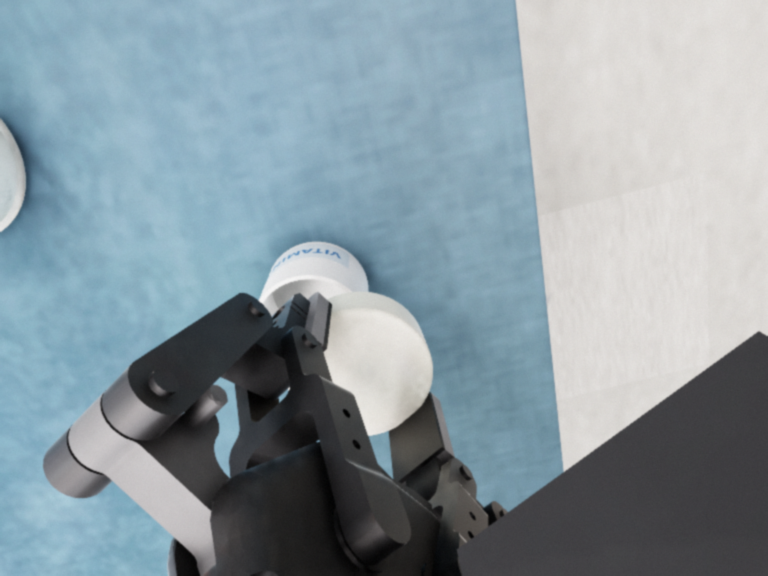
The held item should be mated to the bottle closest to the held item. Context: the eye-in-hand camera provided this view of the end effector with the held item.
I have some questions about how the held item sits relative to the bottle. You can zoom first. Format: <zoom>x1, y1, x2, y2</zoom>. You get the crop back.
<zoom>190, 170, 530, 510</zoom>
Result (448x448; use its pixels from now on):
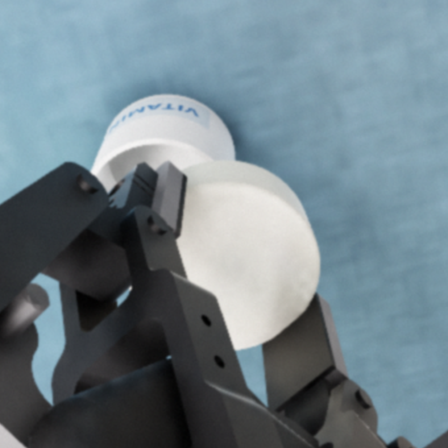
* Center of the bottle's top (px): (159, 210)
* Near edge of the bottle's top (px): (164, 138)
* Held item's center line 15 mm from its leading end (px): (224, 265)
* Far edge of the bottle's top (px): (154, 276)
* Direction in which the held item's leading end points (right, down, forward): [-0.06, -0.37, 0.93]
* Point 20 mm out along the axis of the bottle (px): (153, 241)
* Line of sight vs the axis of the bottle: 27°
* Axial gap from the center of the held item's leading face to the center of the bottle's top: 9.8 mm
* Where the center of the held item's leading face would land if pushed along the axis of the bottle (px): (223, 224)
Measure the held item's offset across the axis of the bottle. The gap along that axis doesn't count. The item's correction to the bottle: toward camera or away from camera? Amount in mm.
Toward camera, 3.4 mm.
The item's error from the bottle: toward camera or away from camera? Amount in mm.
Away from camera, 3.4 mm.
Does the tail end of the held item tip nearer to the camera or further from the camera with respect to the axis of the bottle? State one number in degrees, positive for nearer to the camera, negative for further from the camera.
1
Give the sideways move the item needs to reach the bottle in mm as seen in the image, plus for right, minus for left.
-20.5 mm
